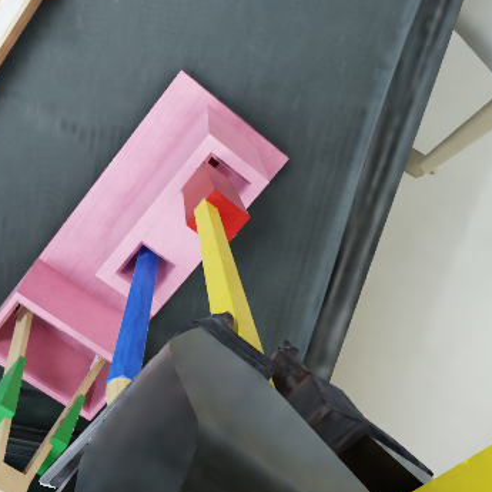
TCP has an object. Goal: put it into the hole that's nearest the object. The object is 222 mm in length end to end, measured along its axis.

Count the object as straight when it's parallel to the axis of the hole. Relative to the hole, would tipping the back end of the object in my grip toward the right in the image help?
No
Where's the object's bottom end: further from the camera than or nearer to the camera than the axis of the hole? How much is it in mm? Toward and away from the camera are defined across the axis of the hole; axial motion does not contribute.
4.9 mm nearer
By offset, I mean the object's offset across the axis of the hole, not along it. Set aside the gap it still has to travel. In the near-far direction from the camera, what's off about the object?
It's too near the camera.
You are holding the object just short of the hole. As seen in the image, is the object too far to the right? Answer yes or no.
No
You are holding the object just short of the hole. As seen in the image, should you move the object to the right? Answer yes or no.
Yes
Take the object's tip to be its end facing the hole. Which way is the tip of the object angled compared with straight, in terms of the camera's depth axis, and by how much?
Away from the camera, 4°
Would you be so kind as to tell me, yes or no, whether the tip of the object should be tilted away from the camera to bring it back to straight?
No
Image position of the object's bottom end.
(207, 185)
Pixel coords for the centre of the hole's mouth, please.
(215, 187)
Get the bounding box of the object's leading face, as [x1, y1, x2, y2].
[181, 159, 232, 210]
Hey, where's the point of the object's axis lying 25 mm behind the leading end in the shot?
(211, 198)
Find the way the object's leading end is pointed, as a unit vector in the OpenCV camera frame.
[-0.06, -0.29, 0.95]
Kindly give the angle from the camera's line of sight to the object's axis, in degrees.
12
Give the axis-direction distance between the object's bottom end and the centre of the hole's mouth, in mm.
12.9
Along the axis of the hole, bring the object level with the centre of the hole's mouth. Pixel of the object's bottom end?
(206, 177)
